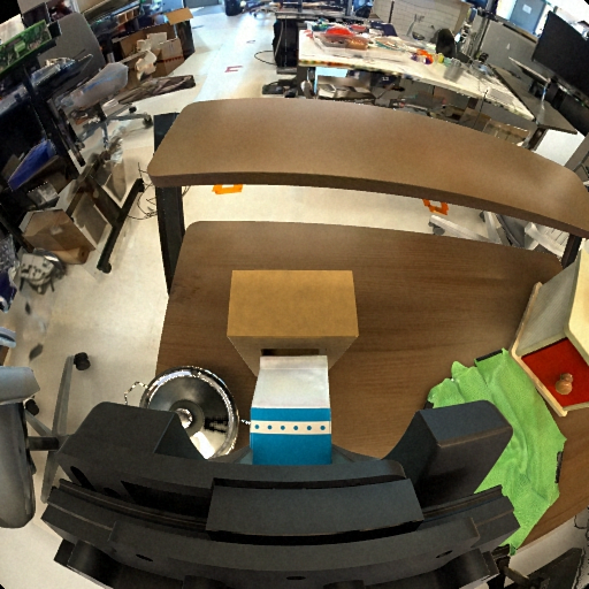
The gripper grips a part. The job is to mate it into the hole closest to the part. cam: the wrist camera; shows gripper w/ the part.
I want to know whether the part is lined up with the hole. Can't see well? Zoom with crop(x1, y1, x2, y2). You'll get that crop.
crop(180, 290, 420, 530)
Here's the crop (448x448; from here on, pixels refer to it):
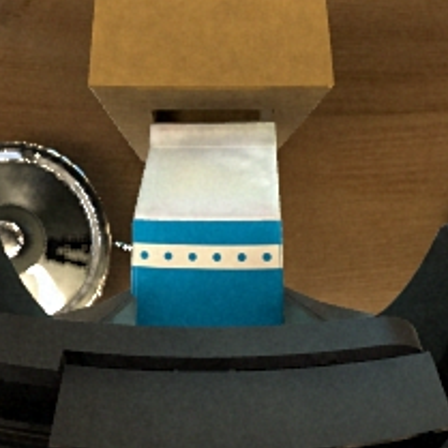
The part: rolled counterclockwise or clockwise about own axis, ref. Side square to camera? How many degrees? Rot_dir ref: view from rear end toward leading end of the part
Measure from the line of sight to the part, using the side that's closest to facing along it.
Counterclockwise, 7°
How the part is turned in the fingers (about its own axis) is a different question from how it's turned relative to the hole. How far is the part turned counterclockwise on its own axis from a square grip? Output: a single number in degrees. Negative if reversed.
8
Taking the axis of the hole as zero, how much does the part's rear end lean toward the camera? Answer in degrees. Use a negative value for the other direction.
0
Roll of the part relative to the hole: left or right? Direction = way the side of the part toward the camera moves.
Left
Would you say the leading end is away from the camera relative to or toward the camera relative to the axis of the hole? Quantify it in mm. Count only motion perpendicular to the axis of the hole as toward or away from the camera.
Can't tell exactly from this view: probably between 30.0 mm toward and 15.0 mm toward. A closer look or another angle would help.
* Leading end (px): (212, 122)
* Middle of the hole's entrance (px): (210, 122)
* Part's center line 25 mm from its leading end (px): (212, 204)
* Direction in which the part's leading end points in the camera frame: [-0.01, -0.91, 0.41]
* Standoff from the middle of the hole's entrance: 5.2 mm
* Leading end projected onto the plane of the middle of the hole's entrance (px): (211, 105)
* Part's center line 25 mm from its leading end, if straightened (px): (212, 204)
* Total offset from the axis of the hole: 25.1 mm
